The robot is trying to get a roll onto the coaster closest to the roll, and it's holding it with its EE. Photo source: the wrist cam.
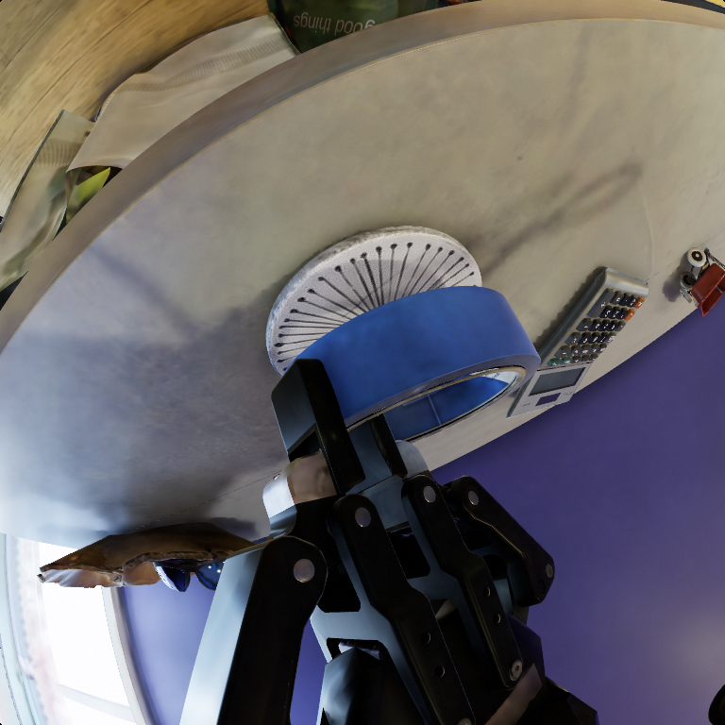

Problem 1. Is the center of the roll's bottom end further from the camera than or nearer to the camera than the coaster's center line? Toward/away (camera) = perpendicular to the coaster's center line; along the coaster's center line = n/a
nearer

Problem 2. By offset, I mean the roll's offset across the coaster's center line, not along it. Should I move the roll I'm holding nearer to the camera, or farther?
I should move it farther.

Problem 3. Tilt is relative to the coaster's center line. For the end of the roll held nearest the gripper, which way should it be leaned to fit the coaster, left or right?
right

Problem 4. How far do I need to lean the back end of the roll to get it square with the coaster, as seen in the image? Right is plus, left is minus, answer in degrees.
4°

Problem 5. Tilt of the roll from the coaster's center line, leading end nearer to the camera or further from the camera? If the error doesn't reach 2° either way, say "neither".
nearer

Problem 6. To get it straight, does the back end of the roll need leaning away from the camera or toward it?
Toward the camera

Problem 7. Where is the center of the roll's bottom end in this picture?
(402, 360)

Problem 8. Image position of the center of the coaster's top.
(382, 332)

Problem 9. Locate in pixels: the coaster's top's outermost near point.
(340, 251)

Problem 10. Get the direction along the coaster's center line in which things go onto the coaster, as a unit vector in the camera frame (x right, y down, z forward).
[-0.32, -0.77, 0.54]

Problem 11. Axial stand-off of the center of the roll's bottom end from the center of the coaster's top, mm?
25 mm

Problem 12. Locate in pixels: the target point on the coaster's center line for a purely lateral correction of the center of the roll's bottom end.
(404, 375)

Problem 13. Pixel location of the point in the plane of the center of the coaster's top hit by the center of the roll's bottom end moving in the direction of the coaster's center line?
(379, 316)

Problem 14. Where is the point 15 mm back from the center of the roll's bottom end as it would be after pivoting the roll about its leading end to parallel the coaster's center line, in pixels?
(417, 392)

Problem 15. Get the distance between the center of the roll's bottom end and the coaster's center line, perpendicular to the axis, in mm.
11 mm
